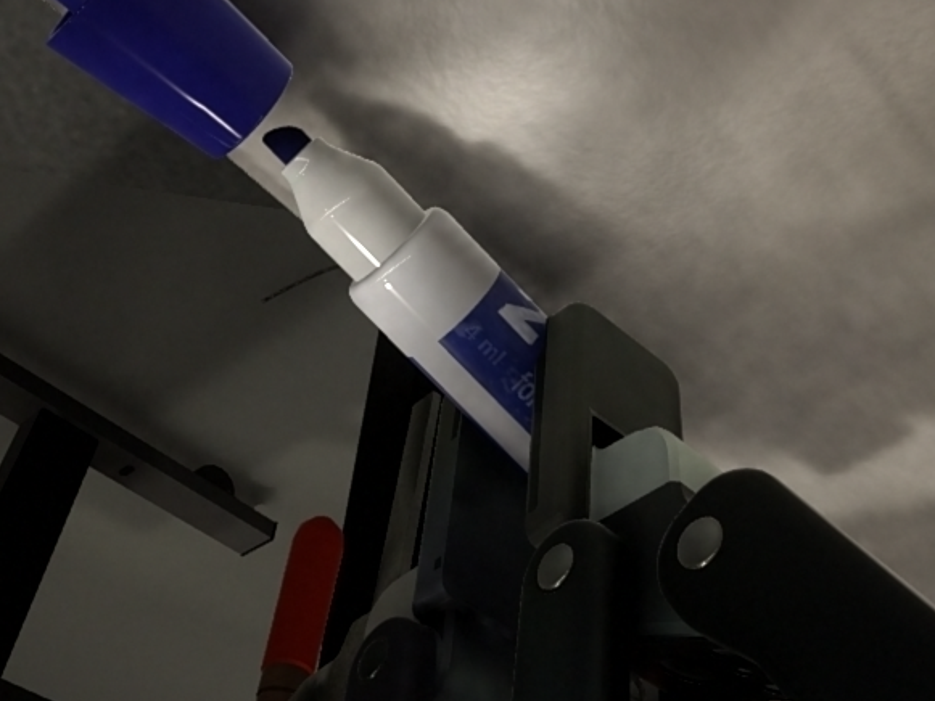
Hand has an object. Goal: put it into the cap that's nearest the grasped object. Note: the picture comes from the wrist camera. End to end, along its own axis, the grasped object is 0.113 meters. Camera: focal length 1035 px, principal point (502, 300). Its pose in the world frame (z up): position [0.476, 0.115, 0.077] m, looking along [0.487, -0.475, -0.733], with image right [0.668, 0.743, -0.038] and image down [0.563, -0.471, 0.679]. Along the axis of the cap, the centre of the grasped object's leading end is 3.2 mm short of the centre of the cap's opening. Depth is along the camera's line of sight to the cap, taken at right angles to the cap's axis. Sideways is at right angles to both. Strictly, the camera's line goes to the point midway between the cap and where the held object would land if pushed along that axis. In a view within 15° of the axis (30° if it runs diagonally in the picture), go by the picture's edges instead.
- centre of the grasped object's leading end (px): (268, 130)
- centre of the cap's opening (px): (252, 111)
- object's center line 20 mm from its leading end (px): (378, 242)
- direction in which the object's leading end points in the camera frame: [-0.68, -0.71, -0.21]
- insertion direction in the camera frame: [-0.67, -0.56, -0.49]
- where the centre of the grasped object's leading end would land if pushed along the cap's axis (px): (249, 114)

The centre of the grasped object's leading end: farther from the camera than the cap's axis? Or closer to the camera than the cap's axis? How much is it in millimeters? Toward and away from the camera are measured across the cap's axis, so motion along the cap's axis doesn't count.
0.2 mm farther

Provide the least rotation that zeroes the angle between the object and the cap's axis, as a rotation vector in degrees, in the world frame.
[0, 17, -4]

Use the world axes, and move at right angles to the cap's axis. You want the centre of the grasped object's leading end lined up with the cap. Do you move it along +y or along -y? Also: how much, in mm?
0.6 mm +y

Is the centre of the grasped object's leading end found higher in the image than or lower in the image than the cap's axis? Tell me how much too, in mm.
0.6 mm lower

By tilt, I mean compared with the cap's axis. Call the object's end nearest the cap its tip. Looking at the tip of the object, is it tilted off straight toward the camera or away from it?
Away

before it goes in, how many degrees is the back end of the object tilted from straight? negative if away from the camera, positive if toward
+17°

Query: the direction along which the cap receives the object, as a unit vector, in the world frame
[-1.00, 0.00, 0.00]
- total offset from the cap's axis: 0.6 mm
